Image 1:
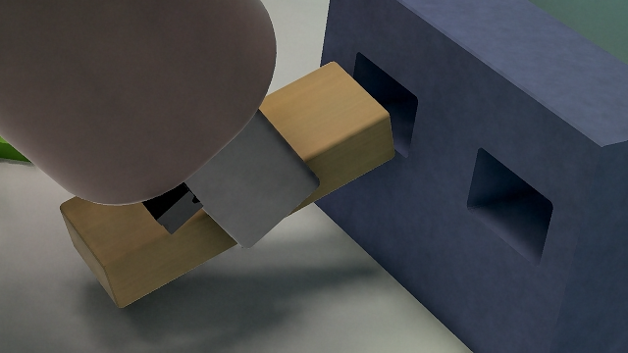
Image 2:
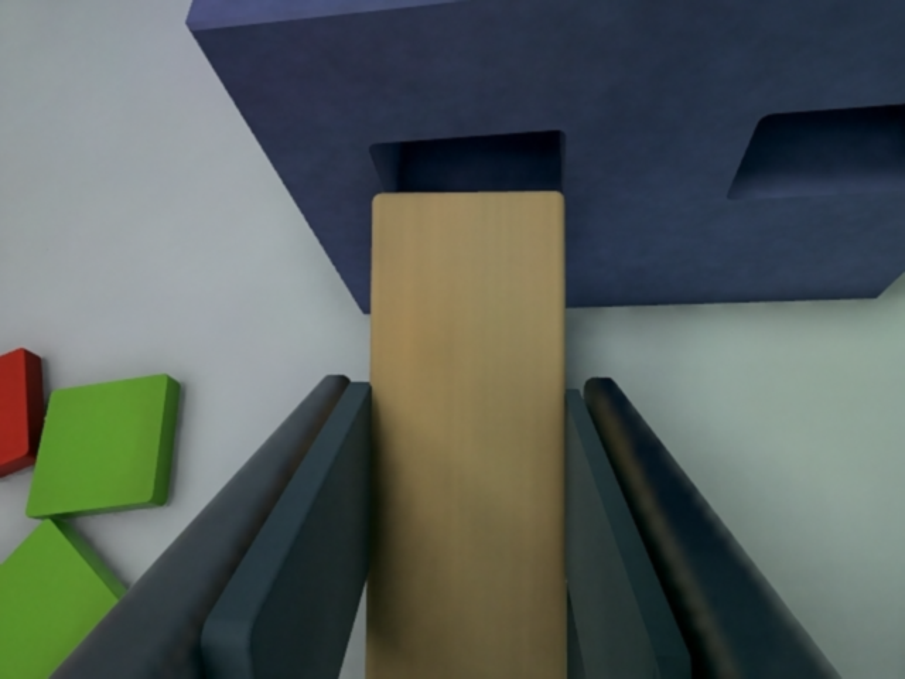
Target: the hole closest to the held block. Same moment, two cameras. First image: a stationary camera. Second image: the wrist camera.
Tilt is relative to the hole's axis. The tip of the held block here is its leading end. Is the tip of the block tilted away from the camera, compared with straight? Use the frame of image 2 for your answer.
No
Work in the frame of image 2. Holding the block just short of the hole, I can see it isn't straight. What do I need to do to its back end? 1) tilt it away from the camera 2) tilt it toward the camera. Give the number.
2
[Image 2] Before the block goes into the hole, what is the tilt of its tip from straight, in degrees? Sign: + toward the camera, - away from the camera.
+21.2°
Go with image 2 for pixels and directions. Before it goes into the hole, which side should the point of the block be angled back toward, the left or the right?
It should be angled back toward the right.
